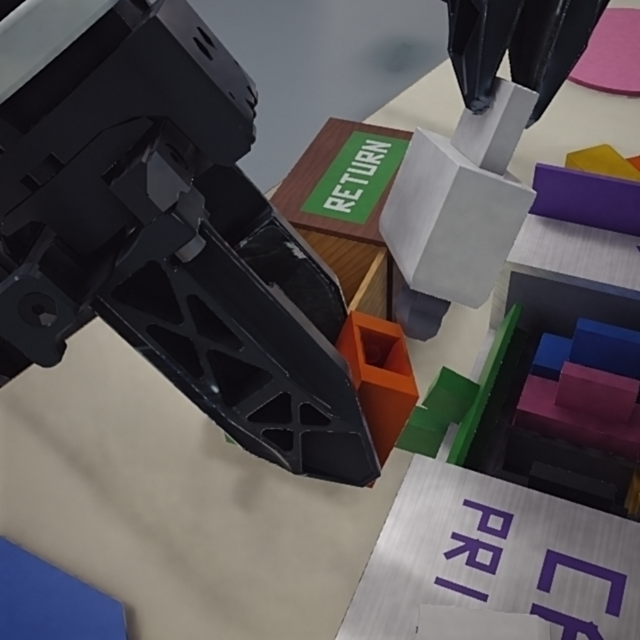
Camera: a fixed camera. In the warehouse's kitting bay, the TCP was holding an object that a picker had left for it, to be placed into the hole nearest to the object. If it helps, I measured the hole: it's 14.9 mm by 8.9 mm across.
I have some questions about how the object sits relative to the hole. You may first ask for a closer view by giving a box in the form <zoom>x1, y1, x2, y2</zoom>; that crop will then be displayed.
<zoom>290, 110, 600, 420</zoom>
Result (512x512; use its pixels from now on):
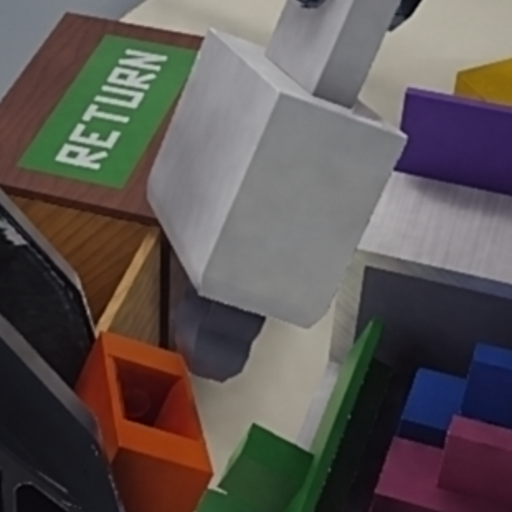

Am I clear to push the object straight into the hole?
Not yet. Swing the object's tail end 3° right and 6° to the near side, pivoting on its leading end. Shift the object 3.6 mm left and 1.2 mm to the near side. Then push it straight in.

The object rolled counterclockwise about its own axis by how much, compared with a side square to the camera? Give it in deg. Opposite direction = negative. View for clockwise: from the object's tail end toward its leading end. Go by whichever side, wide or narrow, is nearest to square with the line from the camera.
+19
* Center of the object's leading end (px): (198, 363)
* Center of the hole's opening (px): (153, 398)
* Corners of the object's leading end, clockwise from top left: (169, 340), (210, 352), (228, 388), (185, 375)
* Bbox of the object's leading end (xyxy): [169, 340, 228, 388]
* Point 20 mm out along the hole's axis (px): (211, 280)
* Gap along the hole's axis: 7.4 mm
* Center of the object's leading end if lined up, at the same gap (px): (174, 355)
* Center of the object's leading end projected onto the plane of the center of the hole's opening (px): (177, 406)
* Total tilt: 7°
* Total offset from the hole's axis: 3.7 mm
